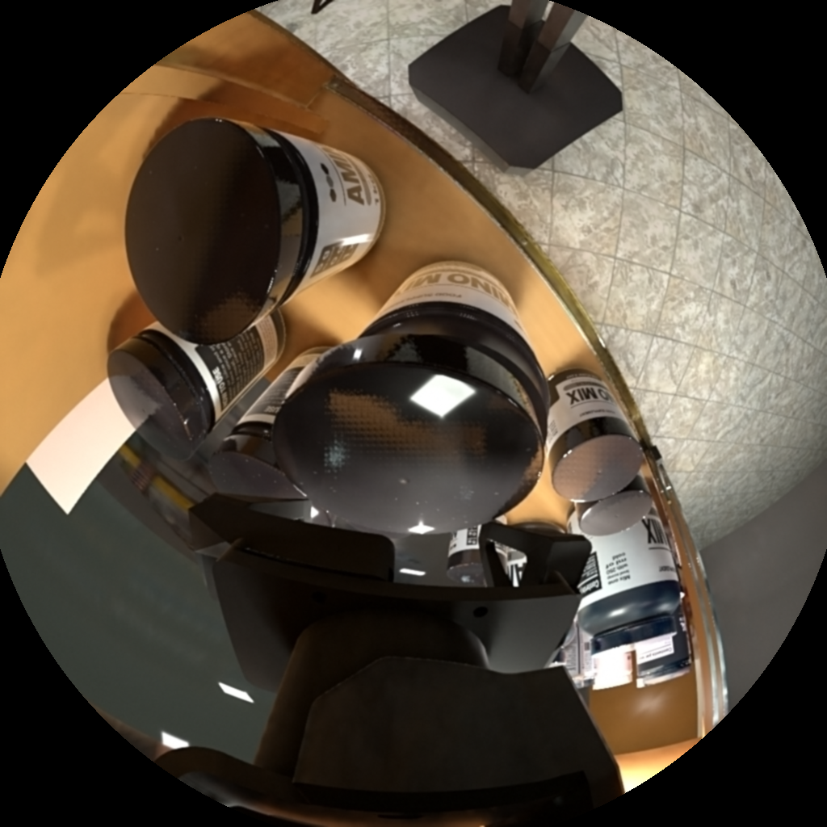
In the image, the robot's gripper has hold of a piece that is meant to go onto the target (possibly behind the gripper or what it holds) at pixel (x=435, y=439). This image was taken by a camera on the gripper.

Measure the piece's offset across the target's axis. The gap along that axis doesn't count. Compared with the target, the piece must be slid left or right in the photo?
Right
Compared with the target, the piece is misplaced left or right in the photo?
Left
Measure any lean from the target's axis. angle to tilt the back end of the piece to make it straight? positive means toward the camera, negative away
+5°
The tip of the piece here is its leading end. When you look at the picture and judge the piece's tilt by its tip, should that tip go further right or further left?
The tip should go further right.
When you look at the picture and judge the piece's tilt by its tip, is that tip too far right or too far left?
The tip is too far left.
